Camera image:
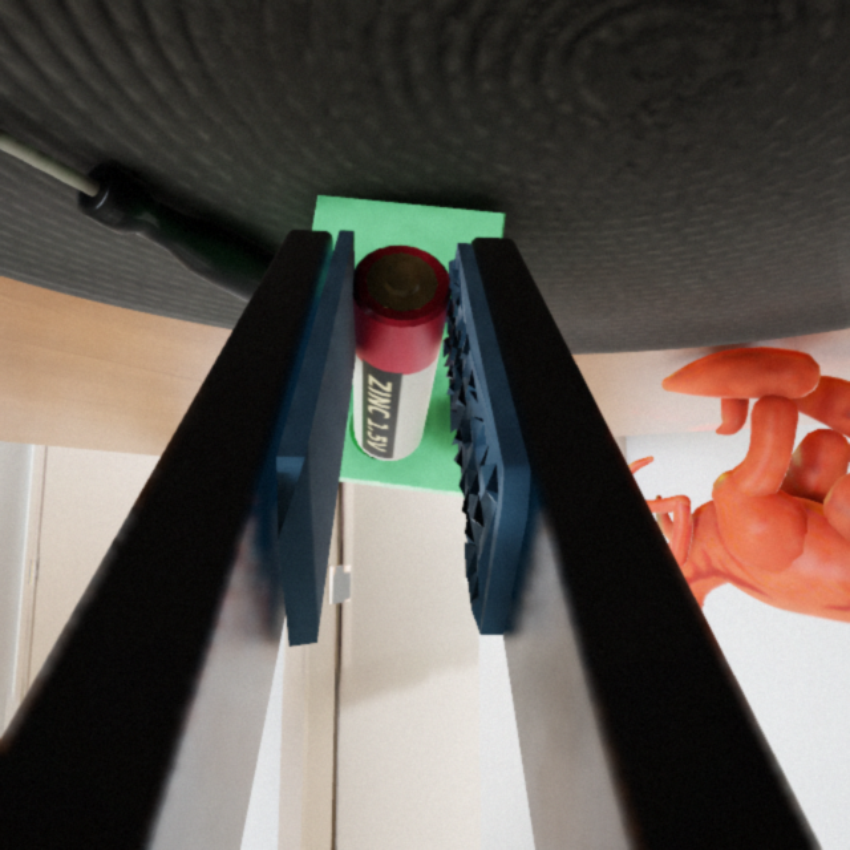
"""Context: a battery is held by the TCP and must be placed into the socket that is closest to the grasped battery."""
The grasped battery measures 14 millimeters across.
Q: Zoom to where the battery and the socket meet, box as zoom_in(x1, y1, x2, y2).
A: zoom_in(270, 240, 570, 540)
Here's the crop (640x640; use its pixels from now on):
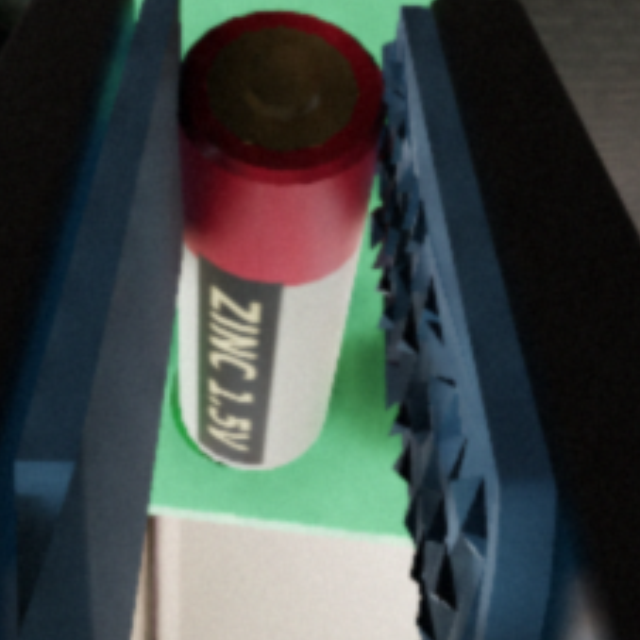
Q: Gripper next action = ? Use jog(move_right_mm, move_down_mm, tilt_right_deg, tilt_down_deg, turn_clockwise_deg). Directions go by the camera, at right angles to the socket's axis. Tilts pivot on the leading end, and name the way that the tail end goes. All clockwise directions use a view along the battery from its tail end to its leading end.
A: jog(-2.5, -2.4, -8, 17, 0)
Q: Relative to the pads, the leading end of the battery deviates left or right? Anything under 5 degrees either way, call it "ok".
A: ok
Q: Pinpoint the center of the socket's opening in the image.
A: (240, 396)
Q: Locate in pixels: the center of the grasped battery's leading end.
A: (253, 406)
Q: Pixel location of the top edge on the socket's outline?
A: (240, 326)
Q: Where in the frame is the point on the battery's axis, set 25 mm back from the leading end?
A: (265, 277)
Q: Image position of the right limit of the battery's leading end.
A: (326, 410)
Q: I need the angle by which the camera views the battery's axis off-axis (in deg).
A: 25
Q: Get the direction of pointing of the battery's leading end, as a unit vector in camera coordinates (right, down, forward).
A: [-0.09, 0.43, 0.90]
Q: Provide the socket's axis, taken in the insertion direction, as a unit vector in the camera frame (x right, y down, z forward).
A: [0.06, 0.14, 0.99]
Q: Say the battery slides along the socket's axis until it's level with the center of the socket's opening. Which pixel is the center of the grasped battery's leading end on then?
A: (264, 419)
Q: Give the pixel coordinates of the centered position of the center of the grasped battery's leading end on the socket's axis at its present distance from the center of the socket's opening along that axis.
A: (227, 382)
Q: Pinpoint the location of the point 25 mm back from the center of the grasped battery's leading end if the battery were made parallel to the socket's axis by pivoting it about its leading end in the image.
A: (218, 366)
